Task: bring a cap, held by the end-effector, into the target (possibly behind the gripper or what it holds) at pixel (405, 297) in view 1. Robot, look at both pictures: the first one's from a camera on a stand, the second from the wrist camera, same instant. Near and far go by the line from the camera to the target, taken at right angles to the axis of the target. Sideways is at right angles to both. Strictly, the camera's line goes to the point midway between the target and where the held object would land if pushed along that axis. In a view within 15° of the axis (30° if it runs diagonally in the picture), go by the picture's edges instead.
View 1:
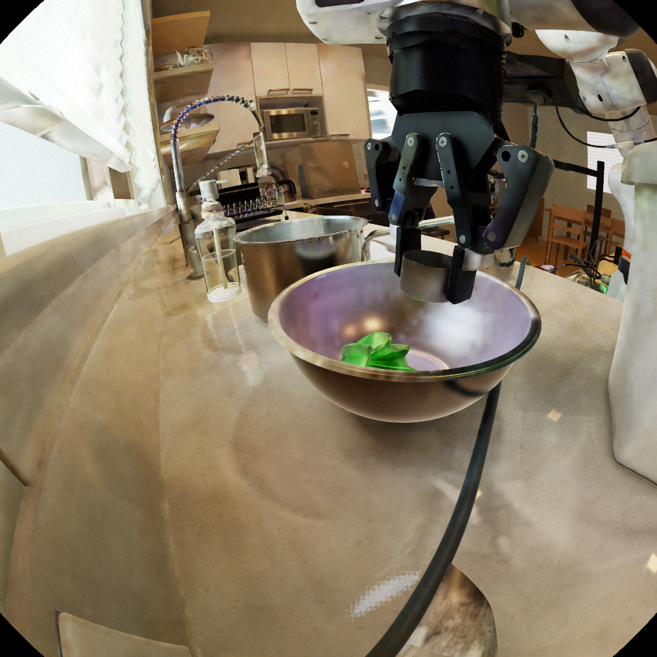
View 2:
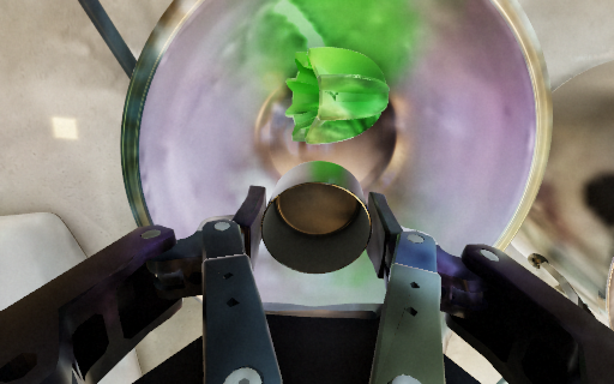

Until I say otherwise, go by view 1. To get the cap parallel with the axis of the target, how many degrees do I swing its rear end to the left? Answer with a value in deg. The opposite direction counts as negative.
8
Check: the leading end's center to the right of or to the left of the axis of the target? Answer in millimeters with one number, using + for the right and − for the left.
15
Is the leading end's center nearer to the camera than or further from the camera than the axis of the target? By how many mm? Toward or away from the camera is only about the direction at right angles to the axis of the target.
1 mm nearer
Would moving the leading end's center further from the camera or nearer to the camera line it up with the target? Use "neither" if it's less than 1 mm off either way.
neither
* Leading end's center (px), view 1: (426,291)
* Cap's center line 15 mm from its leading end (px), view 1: (430,272)
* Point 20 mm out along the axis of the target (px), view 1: (405,271)
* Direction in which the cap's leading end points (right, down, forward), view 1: [-0.03, 0.86, 0.50]
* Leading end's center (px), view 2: (317,200)
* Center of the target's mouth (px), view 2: (341,177)
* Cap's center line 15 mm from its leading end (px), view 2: (318,217)
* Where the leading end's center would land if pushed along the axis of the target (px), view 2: (316,196)
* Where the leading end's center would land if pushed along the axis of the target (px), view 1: (426,298)
